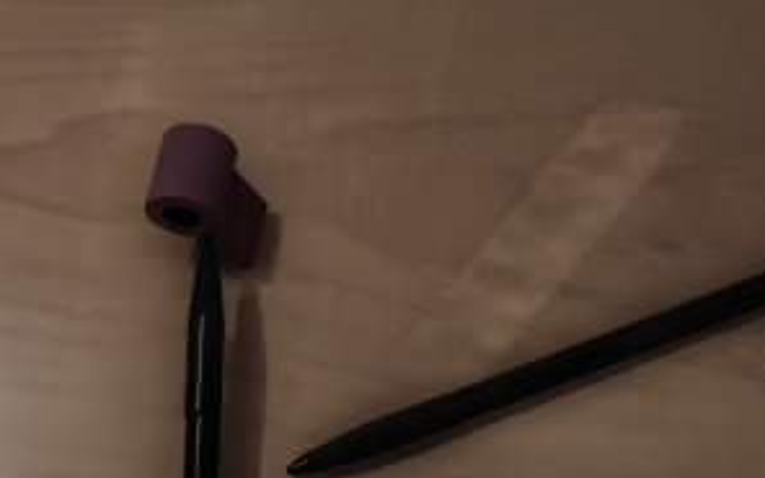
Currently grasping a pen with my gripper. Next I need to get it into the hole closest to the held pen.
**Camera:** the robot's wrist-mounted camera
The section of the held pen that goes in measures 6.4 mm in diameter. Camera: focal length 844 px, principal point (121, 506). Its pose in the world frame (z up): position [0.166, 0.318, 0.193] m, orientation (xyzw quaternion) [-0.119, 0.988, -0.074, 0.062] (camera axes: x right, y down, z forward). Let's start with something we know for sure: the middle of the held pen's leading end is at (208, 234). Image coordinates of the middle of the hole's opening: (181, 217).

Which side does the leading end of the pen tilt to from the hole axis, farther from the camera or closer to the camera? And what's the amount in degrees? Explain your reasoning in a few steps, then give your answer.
If it were straight, the pen would be seen about 64° from end-on
It's seen about 66° from end-on
Its rear end leans 66 - 64 = 2° farther from the camera, so its leading end points closer to the camera
So: 2° closer
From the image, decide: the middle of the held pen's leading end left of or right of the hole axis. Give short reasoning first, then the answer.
Leading end at (208, 234), hole at (181, 217)
Gap along the axis ≈ 2.1 mm
Pushed straight in, it lands at (210, 225)
Its miss has a component of 30.1 px right
Scale that way ≈ 4.52 px/mm
Offset = 30.1 / 4.52 = 6.7 mm
So: Right
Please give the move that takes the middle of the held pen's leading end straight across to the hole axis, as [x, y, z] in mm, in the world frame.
[6.6, 0.0, 1.2]
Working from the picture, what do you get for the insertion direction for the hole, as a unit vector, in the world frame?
[0.00, -1.00, 0.00]
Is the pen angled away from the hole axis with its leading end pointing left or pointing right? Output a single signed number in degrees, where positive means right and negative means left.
-12
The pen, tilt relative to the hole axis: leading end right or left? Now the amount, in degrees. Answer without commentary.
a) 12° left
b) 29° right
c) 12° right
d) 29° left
a
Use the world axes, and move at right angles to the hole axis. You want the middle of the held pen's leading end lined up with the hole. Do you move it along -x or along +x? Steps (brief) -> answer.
Move right ≈ -6.7 mm, along [-0.99, 0.00, -0.14]
Move farther from the camera ≈ -0.3 mm, along [0.14, 0.00, -0.99]
x: -6.7 × -0.99 + -0.3 × 0.14 = 6.6 mm
So: +x
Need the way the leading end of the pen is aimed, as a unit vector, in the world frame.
[0.21, -0.98, 0.05]
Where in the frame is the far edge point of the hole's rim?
(179, 227)
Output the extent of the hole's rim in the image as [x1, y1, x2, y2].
[160, 205, 203, 228]
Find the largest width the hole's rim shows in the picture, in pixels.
43
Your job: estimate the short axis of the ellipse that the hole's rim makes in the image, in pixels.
21
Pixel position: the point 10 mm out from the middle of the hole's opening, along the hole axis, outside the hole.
(171, 259)
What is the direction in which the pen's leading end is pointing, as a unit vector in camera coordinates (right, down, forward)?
[0.03, -0.99, 0.11]
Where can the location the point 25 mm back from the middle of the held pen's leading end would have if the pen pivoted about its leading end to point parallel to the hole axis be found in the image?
(182, 340)
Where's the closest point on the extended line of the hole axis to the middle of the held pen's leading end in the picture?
(179, 226)
